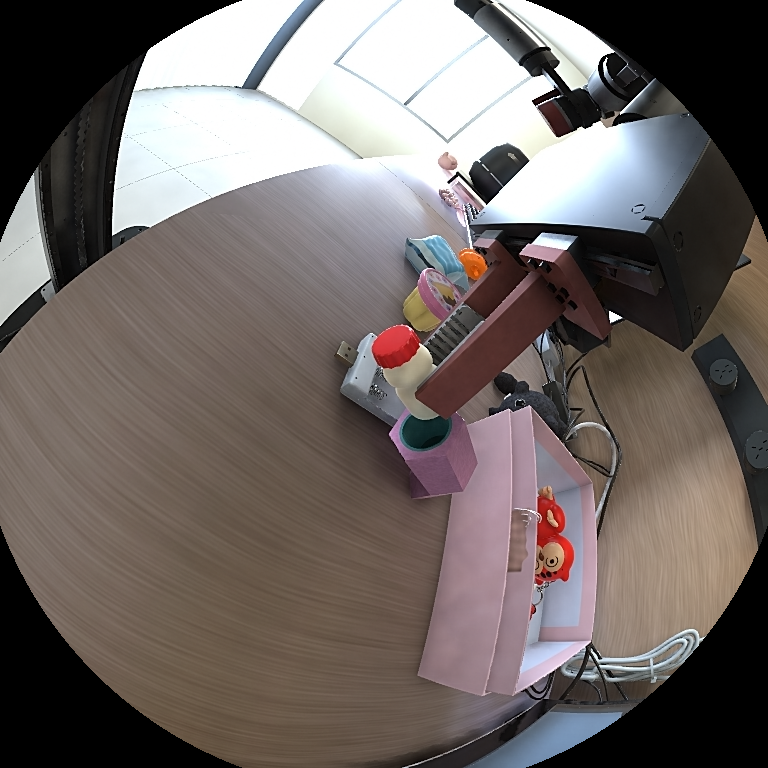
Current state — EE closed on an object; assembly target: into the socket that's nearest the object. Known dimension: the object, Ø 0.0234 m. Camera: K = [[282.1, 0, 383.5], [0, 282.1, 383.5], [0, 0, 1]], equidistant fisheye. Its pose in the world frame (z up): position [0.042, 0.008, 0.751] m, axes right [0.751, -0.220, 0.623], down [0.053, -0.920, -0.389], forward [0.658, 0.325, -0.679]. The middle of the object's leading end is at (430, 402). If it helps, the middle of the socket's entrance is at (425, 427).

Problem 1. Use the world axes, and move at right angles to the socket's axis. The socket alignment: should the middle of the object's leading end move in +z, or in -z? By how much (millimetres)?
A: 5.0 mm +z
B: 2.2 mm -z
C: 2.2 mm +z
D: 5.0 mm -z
B
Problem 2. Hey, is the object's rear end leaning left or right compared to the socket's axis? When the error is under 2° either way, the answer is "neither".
Left
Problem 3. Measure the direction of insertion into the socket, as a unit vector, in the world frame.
[0.75, -0.49, -0.44]
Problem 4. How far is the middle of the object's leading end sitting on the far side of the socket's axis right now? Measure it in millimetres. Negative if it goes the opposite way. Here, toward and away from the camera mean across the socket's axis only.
10.0
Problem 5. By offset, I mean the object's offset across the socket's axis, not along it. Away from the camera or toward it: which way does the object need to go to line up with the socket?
toward
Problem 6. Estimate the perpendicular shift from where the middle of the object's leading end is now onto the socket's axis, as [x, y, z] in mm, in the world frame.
[-7.8, -10.0, -2.2]
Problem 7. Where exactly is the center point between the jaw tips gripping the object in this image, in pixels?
(426, 386)
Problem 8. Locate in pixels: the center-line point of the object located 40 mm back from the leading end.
(395, 347)
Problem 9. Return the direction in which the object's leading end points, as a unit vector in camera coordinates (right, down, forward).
[0.48, 0.63, 0.62]
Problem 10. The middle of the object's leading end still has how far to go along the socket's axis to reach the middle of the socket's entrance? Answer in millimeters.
3.9 mm
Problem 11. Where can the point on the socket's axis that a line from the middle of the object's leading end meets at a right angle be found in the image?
(422, 423)
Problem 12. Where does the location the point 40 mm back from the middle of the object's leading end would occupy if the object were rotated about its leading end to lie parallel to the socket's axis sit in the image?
(403, 343)
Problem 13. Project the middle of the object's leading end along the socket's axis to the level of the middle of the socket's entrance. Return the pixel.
(433, 407)
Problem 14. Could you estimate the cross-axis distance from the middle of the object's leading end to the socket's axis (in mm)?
12.9 mm
